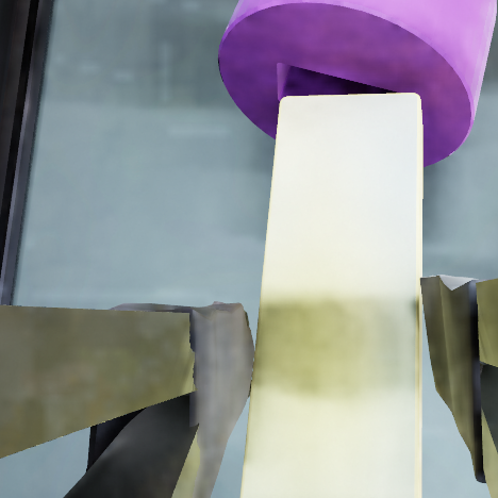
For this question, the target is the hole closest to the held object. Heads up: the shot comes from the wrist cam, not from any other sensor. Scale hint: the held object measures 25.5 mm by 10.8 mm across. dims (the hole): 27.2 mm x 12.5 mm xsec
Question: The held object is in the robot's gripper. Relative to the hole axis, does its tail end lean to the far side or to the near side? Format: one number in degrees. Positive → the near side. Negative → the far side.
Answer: -2
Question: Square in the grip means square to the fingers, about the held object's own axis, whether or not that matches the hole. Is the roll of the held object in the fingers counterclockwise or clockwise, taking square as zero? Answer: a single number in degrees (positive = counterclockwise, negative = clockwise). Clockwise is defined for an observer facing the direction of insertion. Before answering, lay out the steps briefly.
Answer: Across its leading end, its midline runs from (285,111) to (421,107)
Square in the fingers, that would run from (284,107) to (421,111)
So it's rolled about 5° counterclockwise
Answer: +5
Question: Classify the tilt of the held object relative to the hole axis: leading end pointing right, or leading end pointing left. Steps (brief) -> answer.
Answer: Leading end at (353,109)
50 mm back along its center line: (339,379)
If it were straight, that would be at (272,363)
The difference has a component of 69.4 px right
At about 6.44 px/mm, that's 69.4 / 6.44 = 10.8 mm
Its tail end leans asin(10.8 / 50) = 12° that way, so its leading end points left
Answer: left
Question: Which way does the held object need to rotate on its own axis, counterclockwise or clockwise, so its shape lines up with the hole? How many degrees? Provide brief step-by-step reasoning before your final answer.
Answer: Across its leading end, its midline runs from (285,111) to (421,107)
Matched to the hole, that would run from (284,104) to (421,114)
So it's rolled about 10° counterclockwise
Answer: clockwise, 10°
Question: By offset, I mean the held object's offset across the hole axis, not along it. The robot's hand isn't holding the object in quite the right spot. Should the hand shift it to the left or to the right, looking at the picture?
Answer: It should shift it to the left.
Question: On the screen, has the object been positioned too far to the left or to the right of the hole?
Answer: It has been positioned too far to the right.
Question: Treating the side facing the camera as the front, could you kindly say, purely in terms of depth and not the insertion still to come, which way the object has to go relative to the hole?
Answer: Toward the back
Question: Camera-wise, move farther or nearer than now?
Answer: Farther
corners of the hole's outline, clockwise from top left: (276,61), (414,96), (405,133), (277,100)
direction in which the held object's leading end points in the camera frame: [0.04, -0.90, 0.44]
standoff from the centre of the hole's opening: 7.0 mm
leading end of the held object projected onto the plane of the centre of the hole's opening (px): (362,80)
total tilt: 13°
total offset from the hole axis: 7.7 mm
